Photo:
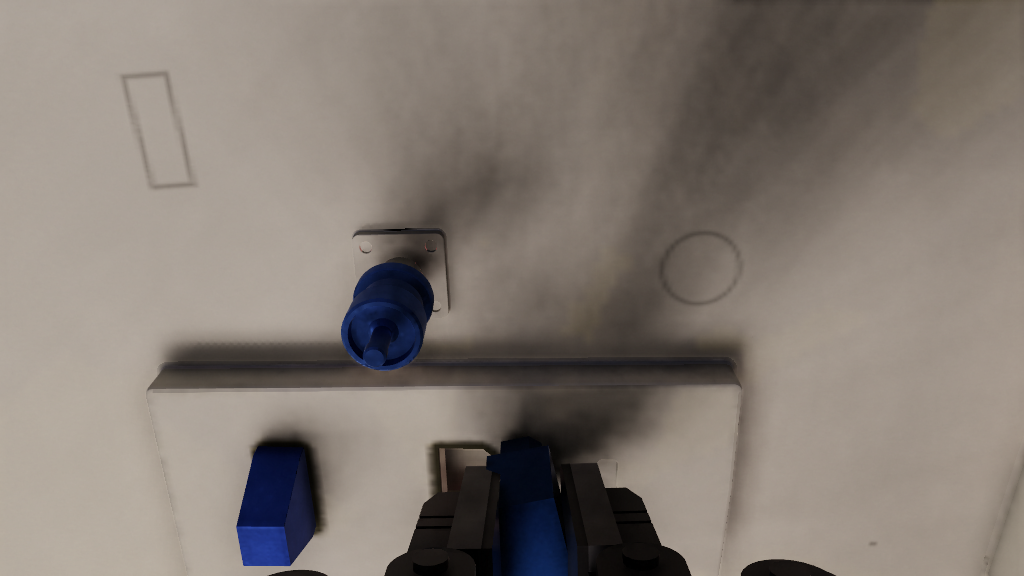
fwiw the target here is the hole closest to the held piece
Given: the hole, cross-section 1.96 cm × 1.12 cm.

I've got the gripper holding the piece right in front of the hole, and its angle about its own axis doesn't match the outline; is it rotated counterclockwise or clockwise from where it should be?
It's rotated 12.3° counterclockwise from where it should be.
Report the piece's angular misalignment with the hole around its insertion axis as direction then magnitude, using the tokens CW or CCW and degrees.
CCW 12.3
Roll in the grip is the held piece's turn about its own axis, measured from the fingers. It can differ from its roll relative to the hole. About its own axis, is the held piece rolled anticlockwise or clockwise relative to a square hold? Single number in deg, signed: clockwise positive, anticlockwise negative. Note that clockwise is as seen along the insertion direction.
-10.9
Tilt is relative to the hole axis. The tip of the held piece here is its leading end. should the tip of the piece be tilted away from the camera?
no
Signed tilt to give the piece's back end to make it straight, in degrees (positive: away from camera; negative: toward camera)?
+5.4°
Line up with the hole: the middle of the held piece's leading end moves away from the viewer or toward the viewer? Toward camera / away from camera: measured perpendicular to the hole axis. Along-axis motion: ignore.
Away
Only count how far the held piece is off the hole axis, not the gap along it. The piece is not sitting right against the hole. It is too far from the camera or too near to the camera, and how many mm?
Too near to the camera, by 5.5 mm.
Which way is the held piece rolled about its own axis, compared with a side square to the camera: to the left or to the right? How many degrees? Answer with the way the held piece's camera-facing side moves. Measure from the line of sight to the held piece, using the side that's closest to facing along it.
Left, 10.2°
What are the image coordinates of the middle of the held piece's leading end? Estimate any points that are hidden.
(528, 473)
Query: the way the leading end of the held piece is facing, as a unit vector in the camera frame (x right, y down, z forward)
[0.00, -0.33, 0.94]
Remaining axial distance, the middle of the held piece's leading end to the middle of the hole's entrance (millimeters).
1.5 mm
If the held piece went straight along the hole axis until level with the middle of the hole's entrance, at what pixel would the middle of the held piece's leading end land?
(528, 468)
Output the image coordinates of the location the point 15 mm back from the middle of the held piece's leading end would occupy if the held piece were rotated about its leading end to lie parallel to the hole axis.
(529, 524)
